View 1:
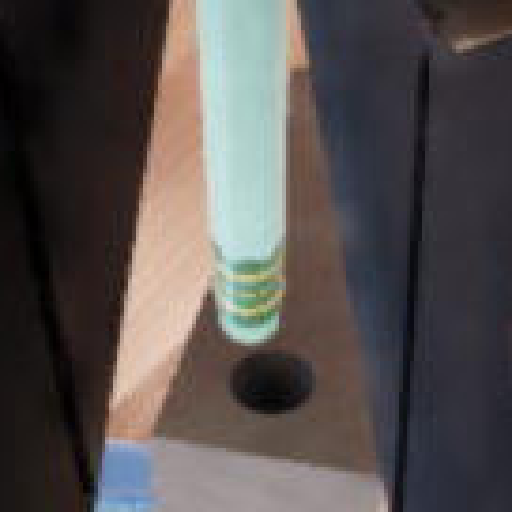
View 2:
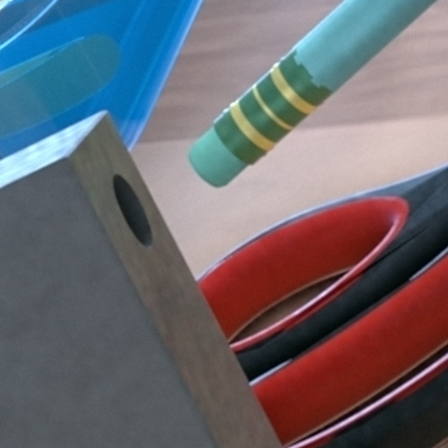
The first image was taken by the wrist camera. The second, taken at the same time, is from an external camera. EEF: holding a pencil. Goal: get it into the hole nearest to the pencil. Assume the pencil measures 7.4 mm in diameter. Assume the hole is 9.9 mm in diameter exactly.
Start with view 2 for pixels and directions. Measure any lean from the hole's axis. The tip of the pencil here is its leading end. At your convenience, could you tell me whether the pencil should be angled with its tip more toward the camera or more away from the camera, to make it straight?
Toward

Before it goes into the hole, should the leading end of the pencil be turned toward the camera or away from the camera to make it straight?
toward

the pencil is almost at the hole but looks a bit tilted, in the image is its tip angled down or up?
its tip is angled down.

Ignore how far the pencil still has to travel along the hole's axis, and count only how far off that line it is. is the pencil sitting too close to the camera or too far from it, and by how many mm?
too far from the camera, 2.4 mm

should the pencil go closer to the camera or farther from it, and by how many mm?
closer to the camera, 2.4 mm

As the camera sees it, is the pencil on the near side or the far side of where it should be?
the far side

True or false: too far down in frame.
False

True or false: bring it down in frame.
True
